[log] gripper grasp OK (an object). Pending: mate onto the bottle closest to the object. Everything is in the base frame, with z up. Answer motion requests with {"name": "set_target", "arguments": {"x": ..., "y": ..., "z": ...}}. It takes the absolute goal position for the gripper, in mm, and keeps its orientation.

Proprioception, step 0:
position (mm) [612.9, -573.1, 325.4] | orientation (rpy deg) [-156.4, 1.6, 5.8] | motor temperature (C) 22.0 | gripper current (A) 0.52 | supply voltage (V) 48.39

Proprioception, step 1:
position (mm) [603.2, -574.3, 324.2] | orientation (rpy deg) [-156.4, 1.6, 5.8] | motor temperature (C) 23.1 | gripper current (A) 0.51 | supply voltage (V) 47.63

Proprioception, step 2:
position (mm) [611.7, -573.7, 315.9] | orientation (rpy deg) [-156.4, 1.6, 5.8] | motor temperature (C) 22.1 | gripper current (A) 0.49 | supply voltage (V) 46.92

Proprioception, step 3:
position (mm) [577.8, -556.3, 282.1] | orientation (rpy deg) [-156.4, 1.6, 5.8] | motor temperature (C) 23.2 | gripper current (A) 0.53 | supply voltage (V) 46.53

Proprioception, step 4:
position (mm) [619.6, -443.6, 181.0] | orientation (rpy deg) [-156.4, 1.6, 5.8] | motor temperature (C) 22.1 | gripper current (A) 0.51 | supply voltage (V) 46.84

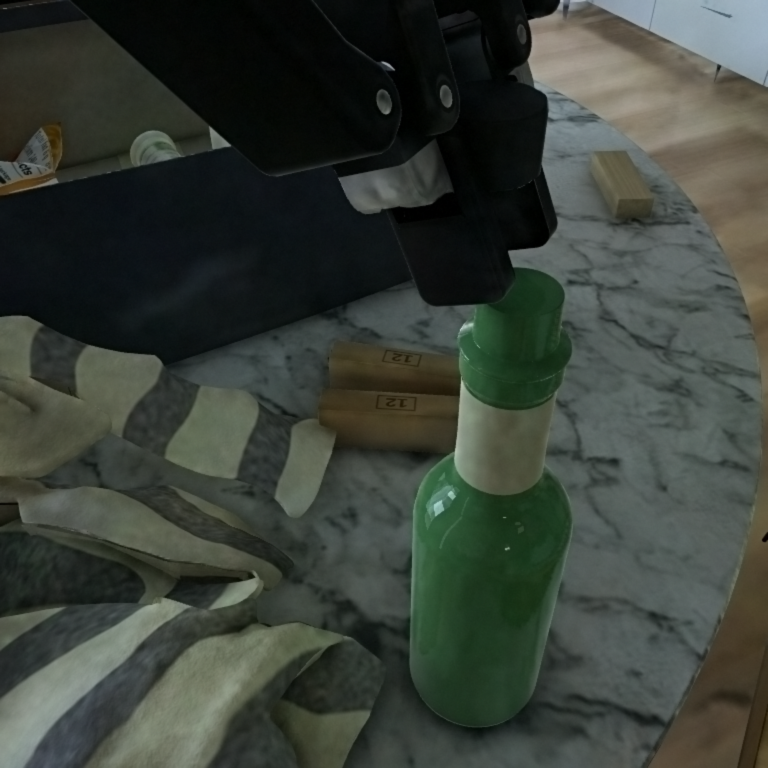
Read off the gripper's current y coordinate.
-443.6

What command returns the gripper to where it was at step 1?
{"name": "set_target", "arguments": {"x": 603.2, "y": -574.3, "z": 324.2}}

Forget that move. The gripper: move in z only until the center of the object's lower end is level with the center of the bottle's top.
{"name": "set_target", "arguments": {"x": 619.6, "y": -443.6, "z": 151.9}}
